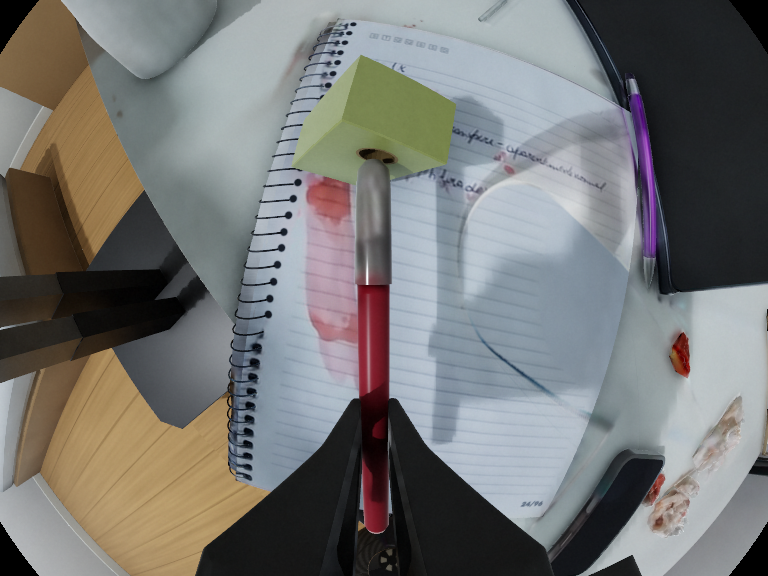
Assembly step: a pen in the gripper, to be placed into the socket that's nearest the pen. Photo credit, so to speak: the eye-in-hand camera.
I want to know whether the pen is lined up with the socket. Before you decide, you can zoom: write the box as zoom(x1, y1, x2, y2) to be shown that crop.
zoom(290, 100, 450, 260)
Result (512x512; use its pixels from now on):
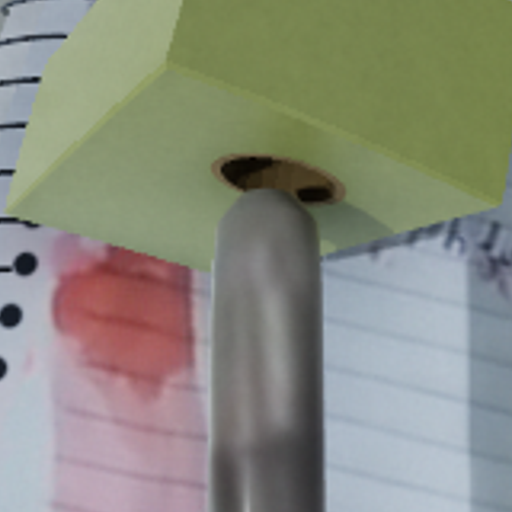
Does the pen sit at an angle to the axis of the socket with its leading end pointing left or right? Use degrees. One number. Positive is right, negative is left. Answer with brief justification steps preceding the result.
Leading end at x=267, y=192
30 mm back along its center line: x=267, y=481
If it were straight, that would be at x=208, y=475
The difference has a component of 59.0 px right
At about 10.09 px/mm, that's 59.0 / 10.09 = 5.8 mm
Its back end leans asin(5.8 / 30) = 11° that way, so its leading end points left
So: -11
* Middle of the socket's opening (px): x=278, y=181
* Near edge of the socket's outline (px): x=283, y=160
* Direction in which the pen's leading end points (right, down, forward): [0.00, -1.00, -0.07]
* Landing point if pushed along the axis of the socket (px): x=270, y=178
